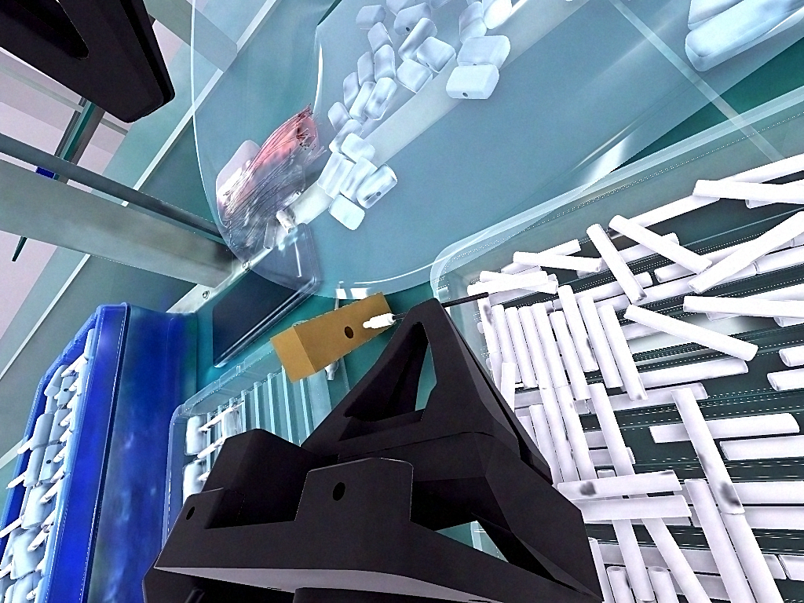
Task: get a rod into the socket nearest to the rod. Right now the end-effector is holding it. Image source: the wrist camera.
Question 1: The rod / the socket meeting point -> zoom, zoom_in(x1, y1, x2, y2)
zoom_in(320, 290, 420, 390)
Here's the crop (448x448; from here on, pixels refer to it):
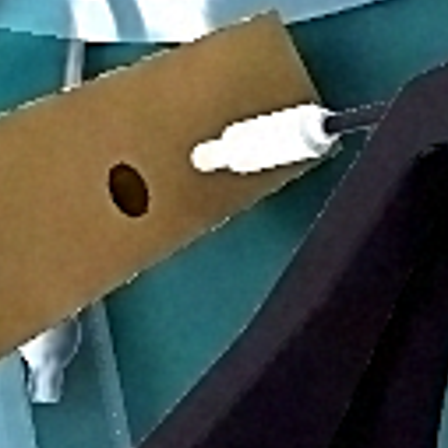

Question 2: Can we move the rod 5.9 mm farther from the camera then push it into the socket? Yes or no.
No. That move goes the wrong way. Tilt the rod's tail end 8 degrees up in the image and 10 degrees farther from the camera, pivoting on its leading end. Shift the rod 5.9 mm closer to the camera. Then push it straight in.

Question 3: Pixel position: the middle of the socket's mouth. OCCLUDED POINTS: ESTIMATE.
(128, 190)

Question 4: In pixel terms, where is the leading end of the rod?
(199, 158)

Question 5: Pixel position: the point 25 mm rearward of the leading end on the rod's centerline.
(358, 118)

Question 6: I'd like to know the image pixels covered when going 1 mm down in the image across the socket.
8.5

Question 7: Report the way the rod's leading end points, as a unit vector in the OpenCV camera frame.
[-0.76, 0.22, 0.62]

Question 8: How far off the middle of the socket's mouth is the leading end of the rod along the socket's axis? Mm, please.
6.9 mm
